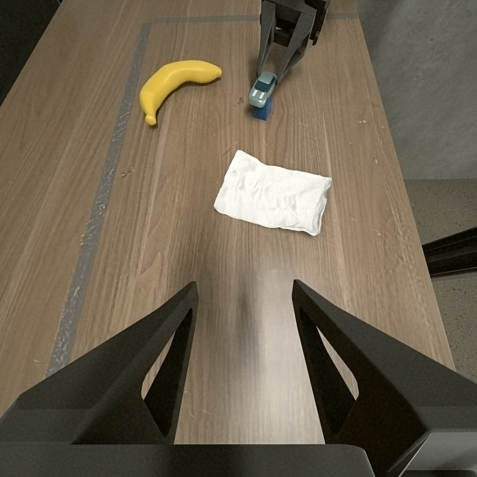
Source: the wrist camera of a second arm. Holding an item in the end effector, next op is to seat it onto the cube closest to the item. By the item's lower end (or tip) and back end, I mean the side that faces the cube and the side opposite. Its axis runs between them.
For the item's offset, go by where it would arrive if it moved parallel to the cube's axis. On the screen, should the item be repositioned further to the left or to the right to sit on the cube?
It should be repositioned further to the right.
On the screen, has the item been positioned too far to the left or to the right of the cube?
It has been positioned too far to the left.
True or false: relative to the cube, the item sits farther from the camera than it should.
True
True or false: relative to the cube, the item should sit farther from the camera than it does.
False
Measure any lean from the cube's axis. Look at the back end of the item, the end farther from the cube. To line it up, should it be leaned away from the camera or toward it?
Away
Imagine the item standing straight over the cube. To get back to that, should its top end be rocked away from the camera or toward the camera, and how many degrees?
Away from the camera, 2 degrees.
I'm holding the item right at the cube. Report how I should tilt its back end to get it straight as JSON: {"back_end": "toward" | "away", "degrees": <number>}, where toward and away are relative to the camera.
{"back_end": "away", "degrees": 2}
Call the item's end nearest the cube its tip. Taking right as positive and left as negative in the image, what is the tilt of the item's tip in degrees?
-6°
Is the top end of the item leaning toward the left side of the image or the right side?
Right side
